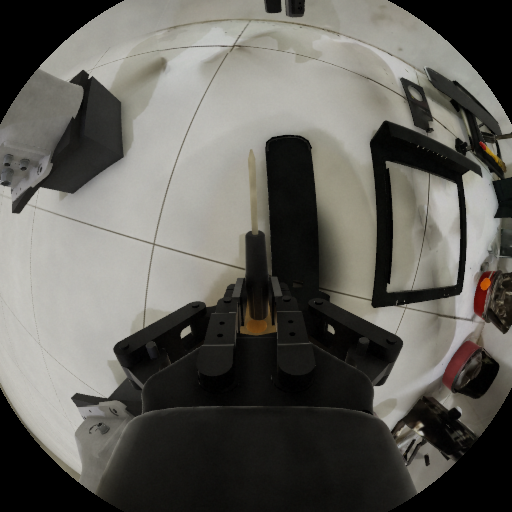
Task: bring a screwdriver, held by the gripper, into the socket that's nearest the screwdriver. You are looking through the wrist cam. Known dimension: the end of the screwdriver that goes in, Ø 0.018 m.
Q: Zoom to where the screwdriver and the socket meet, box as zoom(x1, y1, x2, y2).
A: zoom(210, 230, 330, 350)
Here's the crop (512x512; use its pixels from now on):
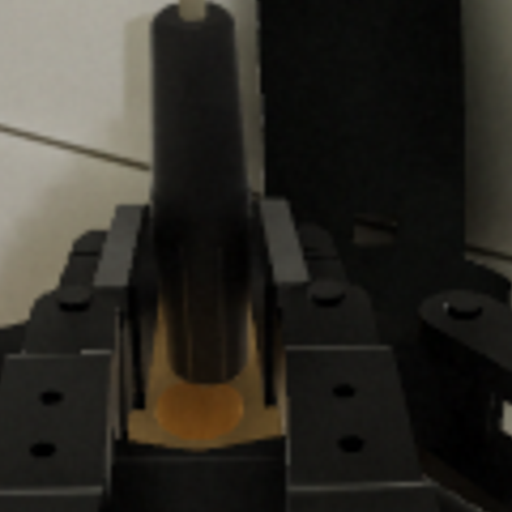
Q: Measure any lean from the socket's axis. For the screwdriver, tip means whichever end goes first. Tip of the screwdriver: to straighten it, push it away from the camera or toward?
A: Toward
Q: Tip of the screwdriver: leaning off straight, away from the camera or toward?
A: Away
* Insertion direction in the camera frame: [0.04, 0.90, 0.44]
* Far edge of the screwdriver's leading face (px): [206, 333]
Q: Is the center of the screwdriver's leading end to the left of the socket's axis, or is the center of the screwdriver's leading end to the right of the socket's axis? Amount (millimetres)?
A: 2.3 mm right
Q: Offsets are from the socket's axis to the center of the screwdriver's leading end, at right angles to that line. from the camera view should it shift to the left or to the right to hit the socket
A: to the left
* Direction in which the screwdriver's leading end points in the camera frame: [0.04, 0.83, 0.55]
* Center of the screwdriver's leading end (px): [207, 361]
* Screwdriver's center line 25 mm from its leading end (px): [204, 279]
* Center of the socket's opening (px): [199, 408]
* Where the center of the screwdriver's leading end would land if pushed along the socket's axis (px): [209, 387]
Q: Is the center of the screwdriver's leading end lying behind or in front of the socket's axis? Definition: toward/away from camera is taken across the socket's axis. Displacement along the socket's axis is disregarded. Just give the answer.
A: Behind
